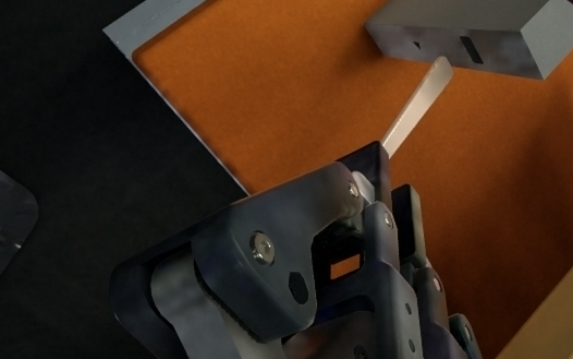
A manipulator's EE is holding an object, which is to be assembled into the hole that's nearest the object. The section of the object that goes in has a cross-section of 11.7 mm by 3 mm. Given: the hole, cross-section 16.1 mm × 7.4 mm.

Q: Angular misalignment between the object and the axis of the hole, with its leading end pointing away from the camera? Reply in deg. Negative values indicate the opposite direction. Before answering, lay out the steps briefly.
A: If it were straight, the object would be seen about 65° from end-on
It's seen about 47° from end-on
Its tail end leans 65 - 47 = 18° closer to the camera, so its leading end points farther from the camera
=> +18
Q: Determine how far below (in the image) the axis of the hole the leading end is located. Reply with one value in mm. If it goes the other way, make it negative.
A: -3.3
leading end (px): (447, 63)
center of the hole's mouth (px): (471, 50)
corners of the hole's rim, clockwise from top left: (458, 35), (469, 36), (484, 64), (473, 63)
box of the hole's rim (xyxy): [458, 35, 484, 64]
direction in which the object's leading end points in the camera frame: [0.51, -0.67, 0.53]
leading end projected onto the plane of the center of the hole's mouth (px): (464, 47)
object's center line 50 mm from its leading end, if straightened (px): (372, 138)
